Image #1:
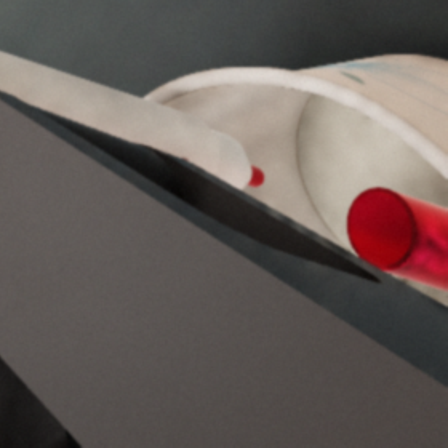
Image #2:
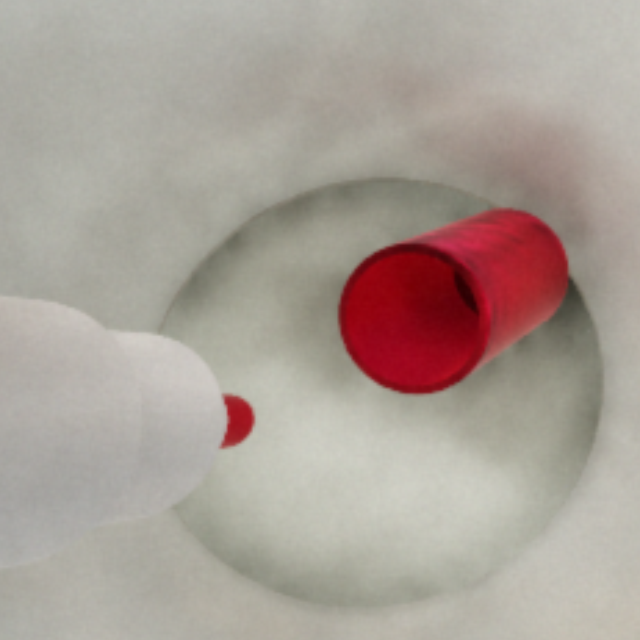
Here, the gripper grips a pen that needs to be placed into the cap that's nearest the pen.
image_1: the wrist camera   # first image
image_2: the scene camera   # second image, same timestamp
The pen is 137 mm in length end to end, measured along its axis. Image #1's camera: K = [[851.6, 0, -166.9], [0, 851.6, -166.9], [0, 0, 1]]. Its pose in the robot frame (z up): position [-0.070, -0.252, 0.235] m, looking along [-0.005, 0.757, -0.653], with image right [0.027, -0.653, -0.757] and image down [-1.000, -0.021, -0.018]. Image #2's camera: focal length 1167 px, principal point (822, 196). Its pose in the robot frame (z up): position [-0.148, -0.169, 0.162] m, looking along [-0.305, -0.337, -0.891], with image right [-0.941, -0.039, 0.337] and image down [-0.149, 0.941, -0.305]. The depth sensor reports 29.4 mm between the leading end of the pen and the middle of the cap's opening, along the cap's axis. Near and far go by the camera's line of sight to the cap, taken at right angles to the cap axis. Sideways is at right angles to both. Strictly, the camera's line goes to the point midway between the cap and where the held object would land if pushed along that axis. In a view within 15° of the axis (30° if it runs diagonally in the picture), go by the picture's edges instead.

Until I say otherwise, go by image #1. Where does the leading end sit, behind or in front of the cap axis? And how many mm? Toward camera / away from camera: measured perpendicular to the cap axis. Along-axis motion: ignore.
2 mm behind
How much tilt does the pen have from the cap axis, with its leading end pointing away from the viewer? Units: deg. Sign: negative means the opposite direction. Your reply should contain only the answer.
15.4
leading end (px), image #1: (257, 177)
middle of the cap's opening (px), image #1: (379, 227)
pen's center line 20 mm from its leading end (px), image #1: (196, 158)
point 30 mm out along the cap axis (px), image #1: (260, 188)
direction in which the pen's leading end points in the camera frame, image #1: [0.80, 0.36, 0.47]
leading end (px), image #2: (236, 420)
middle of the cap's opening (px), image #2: (412, 319)
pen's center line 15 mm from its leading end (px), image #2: (114, 425)
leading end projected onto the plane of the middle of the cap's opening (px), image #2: (394, 336)
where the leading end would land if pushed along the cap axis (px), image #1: (373, 215)
